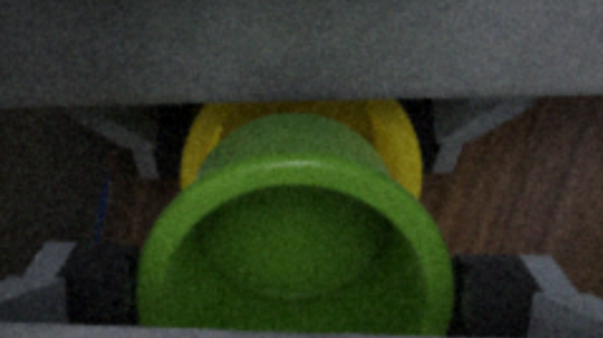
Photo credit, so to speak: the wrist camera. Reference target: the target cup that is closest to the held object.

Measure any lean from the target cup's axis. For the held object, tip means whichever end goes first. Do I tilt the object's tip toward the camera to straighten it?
No.
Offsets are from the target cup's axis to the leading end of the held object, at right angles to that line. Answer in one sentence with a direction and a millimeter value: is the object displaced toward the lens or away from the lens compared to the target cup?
It is displaced 4 mm toward the lens.
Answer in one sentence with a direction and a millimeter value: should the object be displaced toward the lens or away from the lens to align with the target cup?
It should be displaced 4 mm away from the lens.
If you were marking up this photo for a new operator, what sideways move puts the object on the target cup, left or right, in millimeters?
Right, 2 mm
